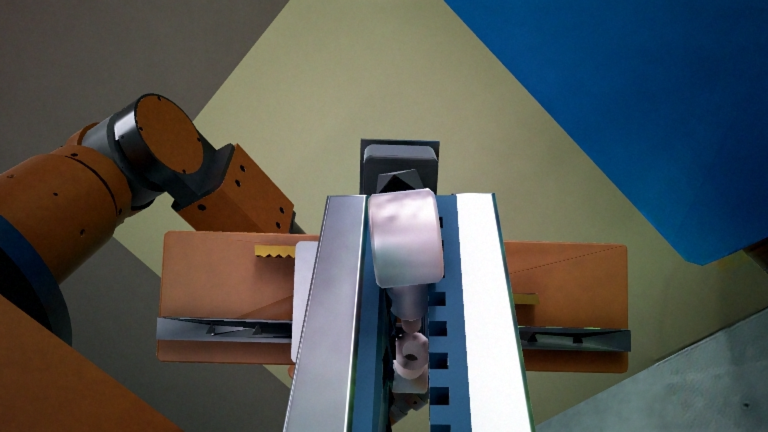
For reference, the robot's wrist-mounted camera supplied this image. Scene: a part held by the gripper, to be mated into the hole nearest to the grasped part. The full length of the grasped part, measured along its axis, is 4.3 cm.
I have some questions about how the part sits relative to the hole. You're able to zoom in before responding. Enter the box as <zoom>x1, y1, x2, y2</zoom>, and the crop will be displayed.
<zoom>350, 260, 480, 390</zoom>
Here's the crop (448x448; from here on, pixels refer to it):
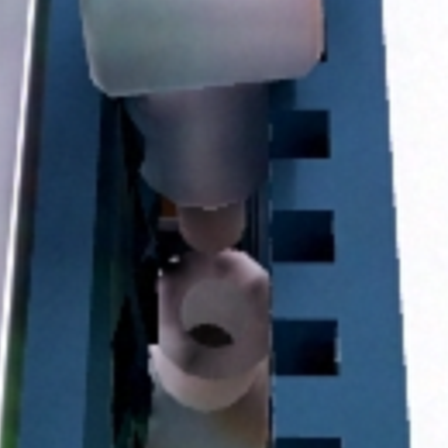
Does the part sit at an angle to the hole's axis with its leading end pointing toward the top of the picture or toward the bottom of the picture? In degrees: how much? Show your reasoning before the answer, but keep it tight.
Leading end at (212, 222)
30 mm back along its center line: (195, 8)
If it were straight, that would be at (274, 101)
The difference has a component of 95.2 px toward the top of the picture
At about 28.13 px/mm, that's 95.2 / 28.13 = 3.4 mm
Its rear end leans asin(3.4 / 30) = 7° that way, so its leading end points toward the bottom of the picture
Answer: down, 7°
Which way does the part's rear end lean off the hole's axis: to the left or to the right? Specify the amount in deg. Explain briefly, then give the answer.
Leading end at (212, 222)
30 mm back along its center line: (195, 8)
If it were straight, that would be at (274, 101)
The difference has a component of 75.9 px to the left
At about 28.6 px/mm, that's 75.9 / 28.6 = 2.7 mm
Its rear end leans asin(2.7 / 30) = 5° that way, so its leading end points to the right
Answer: left, 5°
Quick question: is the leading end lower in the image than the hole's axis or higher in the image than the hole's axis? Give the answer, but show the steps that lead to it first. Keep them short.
Leading end at (212, 222), hole at (214, 313)
Gap along the axis ≈ 3.0 mm
Pushed straight in, it lands at (207, 230)
Its miss has a component of 82.5 px toward the top of the picture
Scale that way ≈ 20.62 px/mm
Offset = 82.5 / 20.62 = 4.0 mm
Answer: higher
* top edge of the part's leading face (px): (211, 189)
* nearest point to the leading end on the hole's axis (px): (219, 307)
